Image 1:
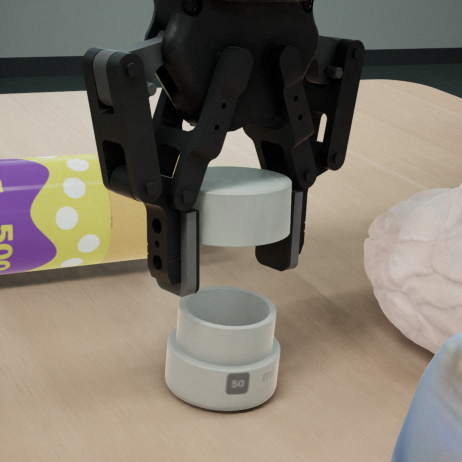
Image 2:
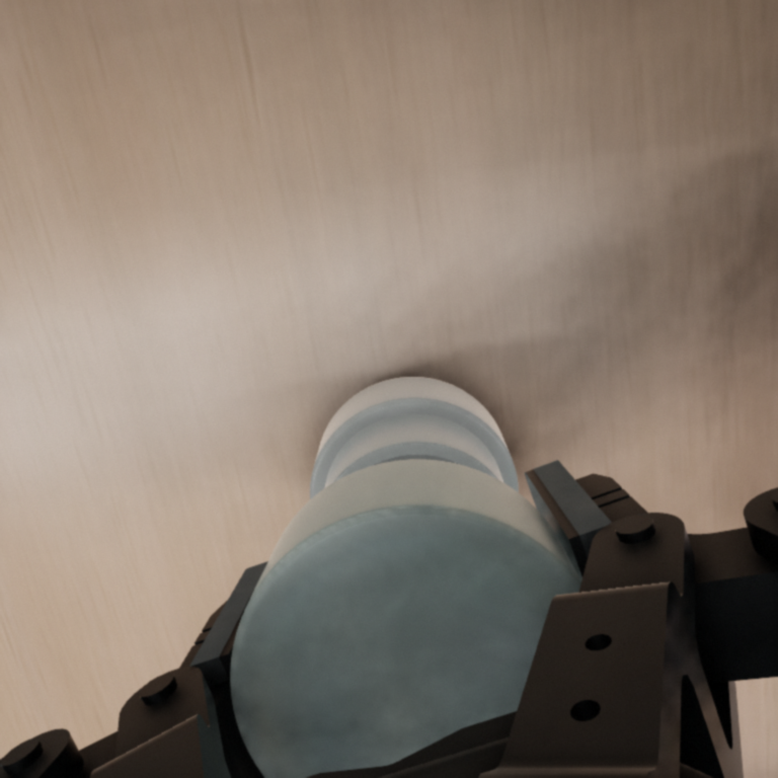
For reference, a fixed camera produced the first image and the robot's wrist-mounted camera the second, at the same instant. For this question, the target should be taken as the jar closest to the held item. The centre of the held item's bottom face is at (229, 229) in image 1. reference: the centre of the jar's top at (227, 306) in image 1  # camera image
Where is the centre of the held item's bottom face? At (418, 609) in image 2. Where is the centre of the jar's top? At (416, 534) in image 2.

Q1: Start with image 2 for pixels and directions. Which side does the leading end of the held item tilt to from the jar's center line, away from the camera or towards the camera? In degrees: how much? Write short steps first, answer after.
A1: If it were straight, the held item would be seen about 34° from end-on
It's seen about 28° from end-on
Its tail end leans 34 - 28 = 6° towards the camera, so its leading end points away from the camera
So: Away, 6 deg

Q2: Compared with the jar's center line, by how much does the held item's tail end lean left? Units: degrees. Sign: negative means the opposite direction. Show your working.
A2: Leading end at (418, 609)
20 mm back along its center line: (419, 678)
If it were straight, that would be at (423, 692)
The difference has a component of 2.7 px left
At about 7.0 px/mm, that's 2.7 / 7.0 = 0.4 mm
Its tail end leans asin(0.4 / 20) = 1° that way, so its leading end points right
So: 1

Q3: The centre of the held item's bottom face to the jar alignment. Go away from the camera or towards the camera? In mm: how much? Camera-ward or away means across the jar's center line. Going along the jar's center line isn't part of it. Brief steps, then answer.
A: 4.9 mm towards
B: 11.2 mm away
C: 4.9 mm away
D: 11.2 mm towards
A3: Image 2: leading end at (418, 609), jar at (416, 534)
Image 1: leading end at (229, 229), jar at (227, 306)
Let g be the gap along the axis, d the offset away from image 2's camera, and s the offset to the right in image 2
s ≈ -0.4 mm
In image 2 it looks 12.5 mm out along the axis: 0.48 g + 0.88 d = 12.5
In image 1 it looks 33.4 mm out along the axis: 0.9 g - 0.39 d + 0.19 s = 33.4
Solving: g = 35.1 mm, d = -4.9 mm
So: C
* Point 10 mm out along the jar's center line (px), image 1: (229, 285)
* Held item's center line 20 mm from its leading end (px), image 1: (230, 185)
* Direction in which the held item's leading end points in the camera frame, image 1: [-0.02, 0.96, 0.27]
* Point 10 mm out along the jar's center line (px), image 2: (417, 558)
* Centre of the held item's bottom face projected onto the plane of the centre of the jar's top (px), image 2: (413, 515)
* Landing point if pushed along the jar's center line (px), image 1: (222, 301)

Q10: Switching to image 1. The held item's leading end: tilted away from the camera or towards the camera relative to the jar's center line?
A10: Towards
